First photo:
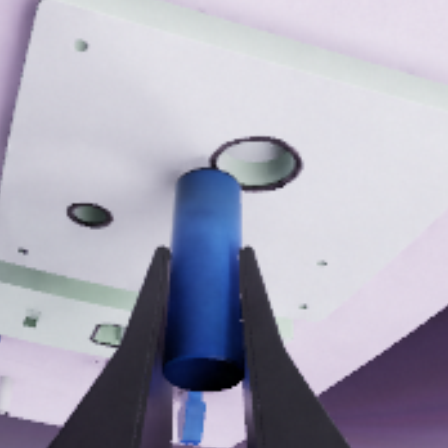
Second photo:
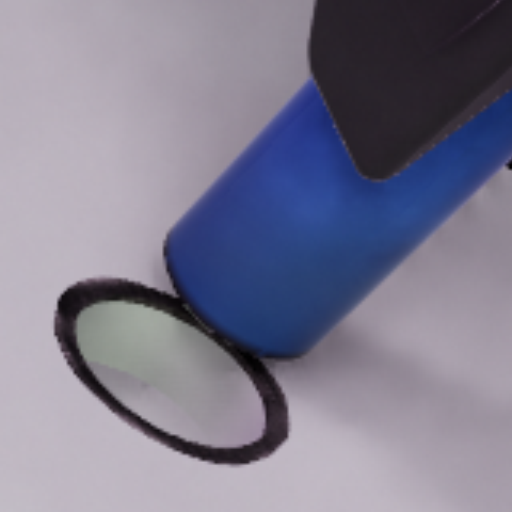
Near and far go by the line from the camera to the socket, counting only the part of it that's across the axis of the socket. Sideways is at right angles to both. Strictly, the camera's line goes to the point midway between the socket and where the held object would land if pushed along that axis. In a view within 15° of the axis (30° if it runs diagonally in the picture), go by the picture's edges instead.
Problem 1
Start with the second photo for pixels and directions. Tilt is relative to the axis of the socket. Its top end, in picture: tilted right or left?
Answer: right
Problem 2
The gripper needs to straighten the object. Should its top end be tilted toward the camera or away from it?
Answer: away
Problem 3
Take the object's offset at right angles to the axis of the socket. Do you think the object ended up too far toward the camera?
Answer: No
